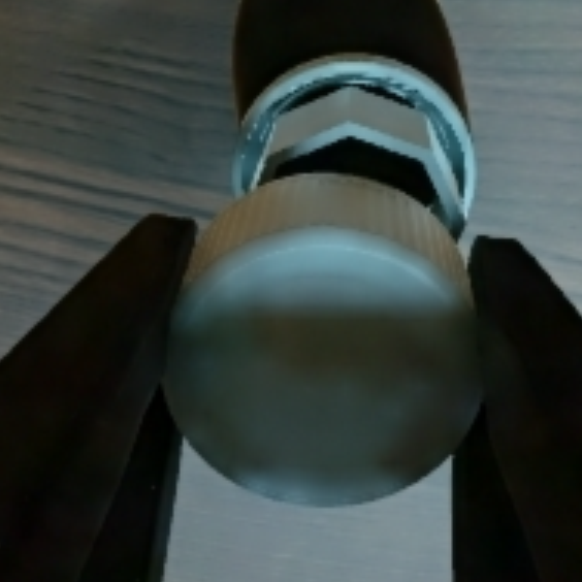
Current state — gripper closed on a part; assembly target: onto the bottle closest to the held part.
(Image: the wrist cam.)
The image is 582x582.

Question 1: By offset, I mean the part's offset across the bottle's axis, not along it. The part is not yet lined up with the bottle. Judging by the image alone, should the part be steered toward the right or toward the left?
Toward the right
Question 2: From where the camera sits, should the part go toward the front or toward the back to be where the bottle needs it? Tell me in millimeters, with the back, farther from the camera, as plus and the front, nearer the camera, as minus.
-5 mm
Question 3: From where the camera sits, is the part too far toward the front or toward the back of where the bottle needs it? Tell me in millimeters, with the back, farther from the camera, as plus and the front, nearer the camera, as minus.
+5 mm
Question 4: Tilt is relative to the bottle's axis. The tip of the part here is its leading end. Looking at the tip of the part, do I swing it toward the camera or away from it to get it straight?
Toward
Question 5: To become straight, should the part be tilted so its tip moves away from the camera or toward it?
It should be tilted so its tip moves toward the camera.
